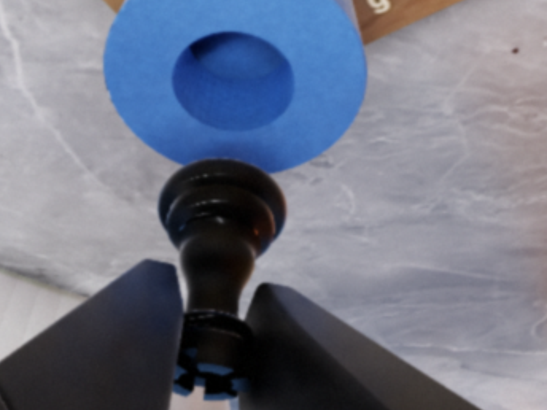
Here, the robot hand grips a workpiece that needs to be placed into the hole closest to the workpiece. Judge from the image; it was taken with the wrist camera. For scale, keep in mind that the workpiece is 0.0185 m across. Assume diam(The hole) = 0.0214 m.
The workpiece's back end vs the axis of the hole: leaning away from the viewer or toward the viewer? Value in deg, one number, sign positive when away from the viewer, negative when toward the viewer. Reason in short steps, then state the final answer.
Leading end at [222, 202]
20 mm back along its center line: [210, 321]
If it were straight, that would be at [208, 324]
The difference has a component of 3.4 px toward the viewer
At about 3.81 px/mm, that's 3.4 / 3.81 = 0.9 mm
Its back end leans asin(0.9 / 20) = 3° that way, so its leading end points away from the viewer
Answer: -3
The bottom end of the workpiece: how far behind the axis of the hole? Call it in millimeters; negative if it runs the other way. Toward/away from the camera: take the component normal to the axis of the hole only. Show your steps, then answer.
Leading end at [222, 202], hole at [233, 84]
Gap along the axis ≈ 24.3 mm
Pushed straight in, it lands at [235, 100]
Its miss has a component of 14.9 px away from the viewer
Scale that way ≈ 4.52 px/mm
Offset = 14.9 / 4.52 = 3.3 mm
Answer: 3.3
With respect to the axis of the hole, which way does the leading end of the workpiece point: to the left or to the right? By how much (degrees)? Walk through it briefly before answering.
Leading end at [222, 202]
20 mm back along its center line: [210, 321]
If it were straight, that would be at [208, 324]
The difference has a component of 1.9 px to the right
At about 8.24 px/mm, that's 1.9 / 8.24 = 0.2 mm
Its back end leans asin(0.2 / 20) = 1° that way, so its leading end points to the left
Answer: left, 1°
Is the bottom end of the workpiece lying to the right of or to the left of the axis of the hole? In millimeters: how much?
right, 0.7 mm
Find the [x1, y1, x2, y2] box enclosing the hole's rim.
[171, 32, 294, 131]
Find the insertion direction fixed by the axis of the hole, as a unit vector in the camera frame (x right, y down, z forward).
[0.08, -0.76, 0.65]
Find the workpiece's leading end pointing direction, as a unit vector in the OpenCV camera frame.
[0.07, -0.73, 0.68]
